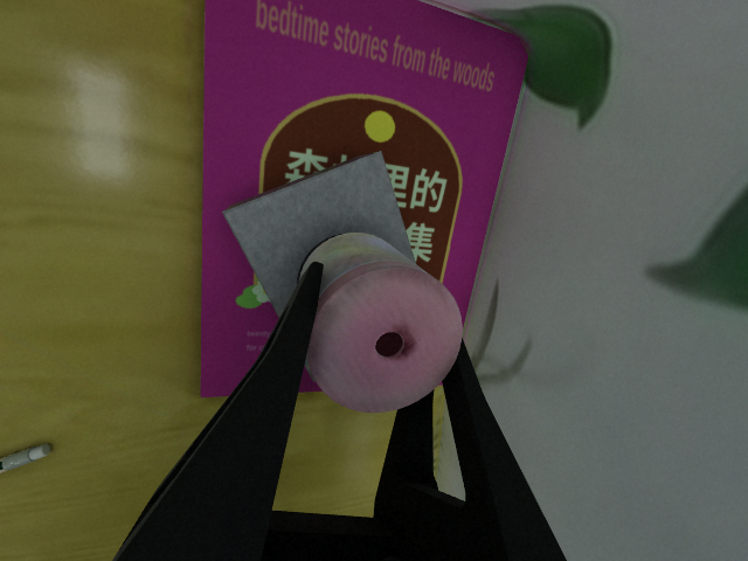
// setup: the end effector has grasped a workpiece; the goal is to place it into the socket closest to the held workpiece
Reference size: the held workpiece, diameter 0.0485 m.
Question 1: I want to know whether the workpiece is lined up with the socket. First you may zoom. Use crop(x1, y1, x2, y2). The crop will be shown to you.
crop(280, 170, 470, 360)
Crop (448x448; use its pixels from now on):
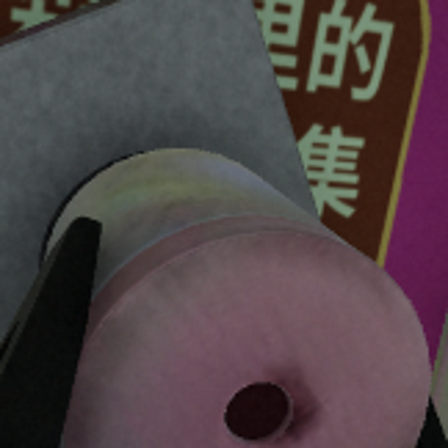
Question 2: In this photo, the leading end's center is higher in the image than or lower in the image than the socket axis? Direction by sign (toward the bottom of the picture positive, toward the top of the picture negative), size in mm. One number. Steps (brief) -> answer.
Leading end at (173, 273), socket at (159, 267)
Gap along the axis ≈ 13.9 mm
Pushed straight in, it lands at (156, 253)
Its miss has a component of 14.4 px toward the top of the picture
Scale that way ≈ 4.56 px/mm
Offset = 14.4 / 4.56 = 3.2 mm
Answer: -3.2
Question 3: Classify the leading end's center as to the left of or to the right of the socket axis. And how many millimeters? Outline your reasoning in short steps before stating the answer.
Leading end at (173, 273), socket at (159, 267)
Gap along the axis ≈ 13.9 mm
Pushed straight in, it lands at (156, 253)
Its miss has a component of 3.1 px to the left
Scale that way ≈ 4.71 px/mm
Offset = 3.1 / 4.71 = 0.7 mm
Answer: Left, 0.7 mm
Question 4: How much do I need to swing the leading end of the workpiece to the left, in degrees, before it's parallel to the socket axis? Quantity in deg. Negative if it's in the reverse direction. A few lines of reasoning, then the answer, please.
Leading end at (173, 273)
50 mm back along its center line: (247, 395)
If it were straight, that would be at (274, 388)
The difference has a component of 27.6 px to the left
At about 7.29 px/mm, that's 27.6 / 7.29 = 3.8 mm
Its tail end leans asin(3.8 / 50) = 4° that way, so its leading end points to the right
Answer: +4
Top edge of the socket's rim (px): (156, 150)
